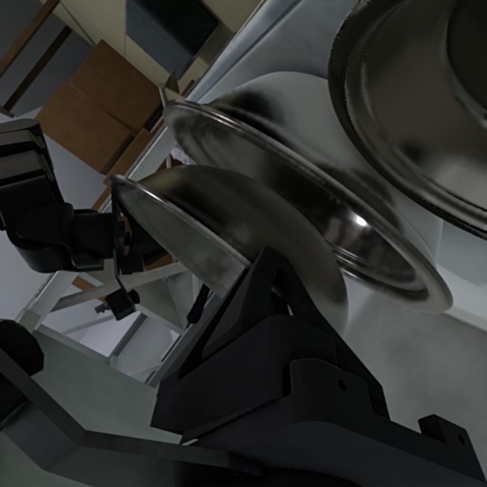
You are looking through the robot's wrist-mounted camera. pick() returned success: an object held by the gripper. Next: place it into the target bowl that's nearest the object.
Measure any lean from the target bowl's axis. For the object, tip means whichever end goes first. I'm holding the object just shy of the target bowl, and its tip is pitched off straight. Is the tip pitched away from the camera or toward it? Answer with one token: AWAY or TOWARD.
AWAY

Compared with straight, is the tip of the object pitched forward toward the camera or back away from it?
The tip is pitched back away from the camera.

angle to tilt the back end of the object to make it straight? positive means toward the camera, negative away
-12°

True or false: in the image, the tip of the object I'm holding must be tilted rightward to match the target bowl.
False

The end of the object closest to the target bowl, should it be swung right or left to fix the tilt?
It should be swung left.

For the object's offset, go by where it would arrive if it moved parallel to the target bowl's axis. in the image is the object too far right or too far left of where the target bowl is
too far left

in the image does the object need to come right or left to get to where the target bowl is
right
